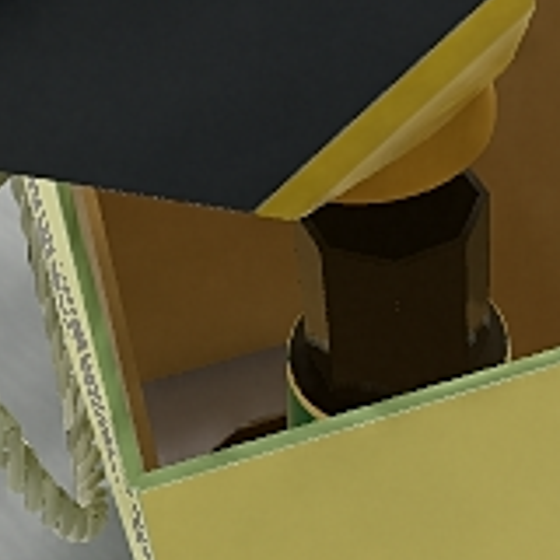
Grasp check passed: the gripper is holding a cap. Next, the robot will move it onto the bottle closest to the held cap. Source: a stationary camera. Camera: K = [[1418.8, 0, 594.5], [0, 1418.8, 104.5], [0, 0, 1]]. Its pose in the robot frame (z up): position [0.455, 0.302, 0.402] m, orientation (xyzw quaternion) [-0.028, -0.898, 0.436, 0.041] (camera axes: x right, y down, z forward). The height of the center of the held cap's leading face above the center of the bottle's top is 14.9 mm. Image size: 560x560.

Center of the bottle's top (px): (391, 198)
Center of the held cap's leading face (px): (373, 121)
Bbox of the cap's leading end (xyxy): [248, 49, 495, 203]
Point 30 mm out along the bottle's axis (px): (383, 28)
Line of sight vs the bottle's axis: 48°
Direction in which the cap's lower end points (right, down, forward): [0.01, 0.78, 0.62]
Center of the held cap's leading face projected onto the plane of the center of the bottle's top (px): (377, 202)
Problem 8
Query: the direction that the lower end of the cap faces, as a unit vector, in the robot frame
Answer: [-0.06, 0.00, -1.00]
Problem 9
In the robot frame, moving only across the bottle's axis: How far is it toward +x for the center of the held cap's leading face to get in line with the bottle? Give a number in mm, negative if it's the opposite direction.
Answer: -2
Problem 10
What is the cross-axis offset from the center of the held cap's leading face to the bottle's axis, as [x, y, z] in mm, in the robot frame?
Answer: [-2.0, -0.6, 0.0]
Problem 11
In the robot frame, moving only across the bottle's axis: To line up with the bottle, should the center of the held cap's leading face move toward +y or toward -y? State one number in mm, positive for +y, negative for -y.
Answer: -1
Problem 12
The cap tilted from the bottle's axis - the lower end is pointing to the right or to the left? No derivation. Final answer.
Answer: Right
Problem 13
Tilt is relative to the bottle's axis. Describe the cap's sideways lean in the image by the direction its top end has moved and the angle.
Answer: Left, 3°
